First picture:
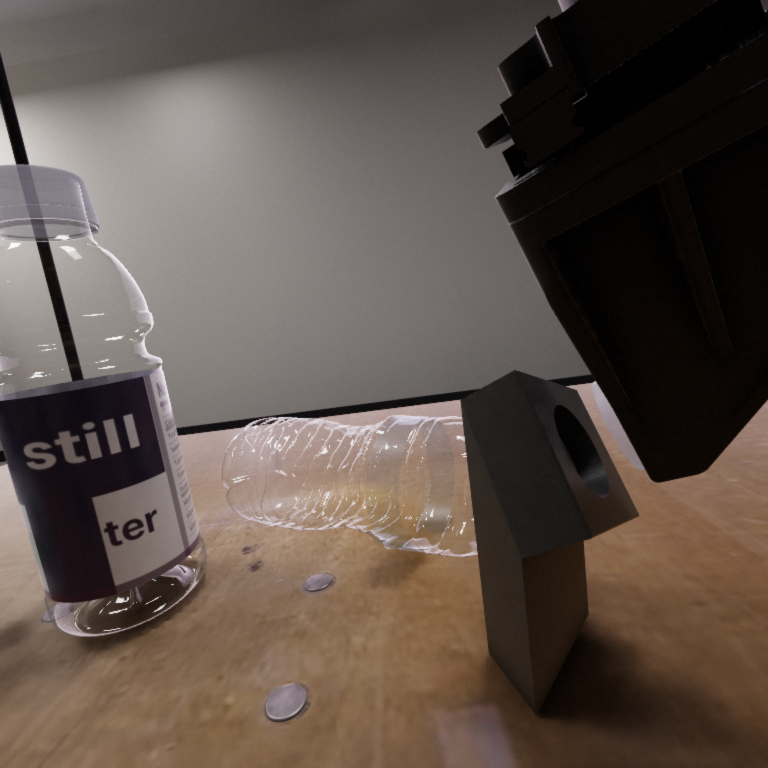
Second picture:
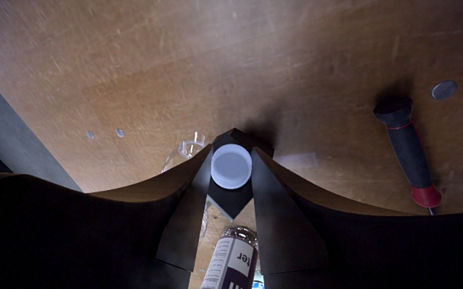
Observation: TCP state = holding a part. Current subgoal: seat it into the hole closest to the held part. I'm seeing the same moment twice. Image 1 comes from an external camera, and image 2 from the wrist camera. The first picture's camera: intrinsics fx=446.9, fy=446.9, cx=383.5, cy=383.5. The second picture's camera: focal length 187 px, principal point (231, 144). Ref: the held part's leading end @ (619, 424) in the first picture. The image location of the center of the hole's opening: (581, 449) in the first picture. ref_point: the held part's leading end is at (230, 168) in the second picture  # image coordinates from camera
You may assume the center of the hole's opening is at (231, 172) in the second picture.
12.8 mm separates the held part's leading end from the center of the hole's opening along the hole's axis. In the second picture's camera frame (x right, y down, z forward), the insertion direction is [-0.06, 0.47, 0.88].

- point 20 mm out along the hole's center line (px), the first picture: (649, 422)
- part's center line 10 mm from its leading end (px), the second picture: (231, 163)
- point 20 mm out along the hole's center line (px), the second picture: (233, 161)
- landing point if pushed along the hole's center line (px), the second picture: (229, 174)
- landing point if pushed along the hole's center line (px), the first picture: (577, 441)

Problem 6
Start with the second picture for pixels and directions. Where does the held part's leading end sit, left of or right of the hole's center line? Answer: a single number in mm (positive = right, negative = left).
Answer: -0.8

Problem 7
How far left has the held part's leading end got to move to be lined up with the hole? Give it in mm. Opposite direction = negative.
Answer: -0.8

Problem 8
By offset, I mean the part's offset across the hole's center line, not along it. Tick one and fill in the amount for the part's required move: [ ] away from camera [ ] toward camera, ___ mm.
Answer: Away from camera, 2.5 mm
